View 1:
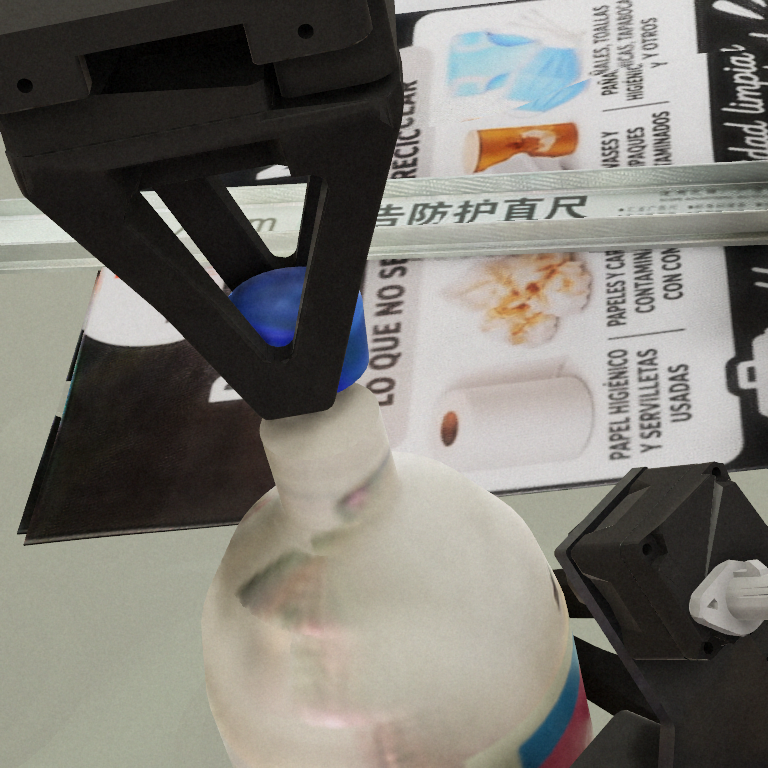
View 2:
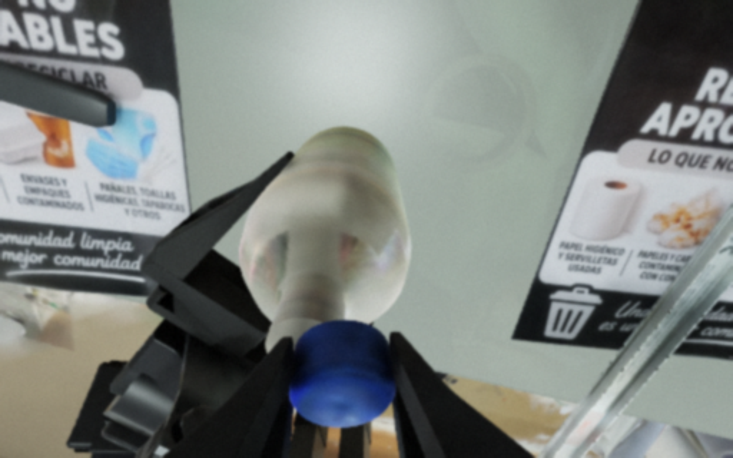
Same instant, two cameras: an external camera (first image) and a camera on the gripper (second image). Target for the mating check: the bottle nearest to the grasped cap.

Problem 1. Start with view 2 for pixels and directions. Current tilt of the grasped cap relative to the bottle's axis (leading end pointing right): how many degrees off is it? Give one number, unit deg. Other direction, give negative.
-6

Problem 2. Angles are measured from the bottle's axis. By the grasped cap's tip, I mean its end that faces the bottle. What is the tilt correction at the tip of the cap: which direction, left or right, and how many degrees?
Right, 6°

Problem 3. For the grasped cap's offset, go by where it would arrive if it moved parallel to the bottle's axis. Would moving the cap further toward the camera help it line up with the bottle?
No

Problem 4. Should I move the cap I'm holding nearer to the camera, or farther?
I should move it farther.

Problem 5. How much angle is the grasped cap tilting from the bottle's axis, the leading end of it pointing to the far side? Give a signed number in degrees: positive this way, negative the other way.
-5

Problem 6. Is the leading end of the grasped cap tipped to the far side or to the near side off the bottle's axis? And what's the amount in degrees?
Near side, 5 deg
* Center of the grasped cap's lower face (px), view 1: (298, 363)
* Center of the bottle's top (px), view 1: (319, 419)
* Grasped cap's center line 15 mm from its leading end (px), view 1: (289, 299)
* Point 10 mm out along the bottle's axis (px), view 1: (307, 380)
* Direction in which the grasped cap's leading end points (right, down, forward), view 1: [0.10, 0.83, 0.55]
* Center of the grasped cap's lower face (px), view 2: (342, 353)
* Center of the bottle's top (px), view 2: (303, 348)
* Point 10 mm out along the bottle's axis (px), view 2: (297, 373)
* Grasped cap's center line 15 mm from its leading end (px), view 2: (343, 400)
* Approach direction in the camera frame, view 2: [0.02, -0.43, 0.90]
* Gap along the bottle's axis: 4.8 mm
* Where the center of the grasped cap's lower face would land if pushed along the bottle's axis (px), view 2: (343, 341)
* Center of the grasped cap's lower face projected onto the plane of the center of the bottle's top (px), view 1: (304, 382)
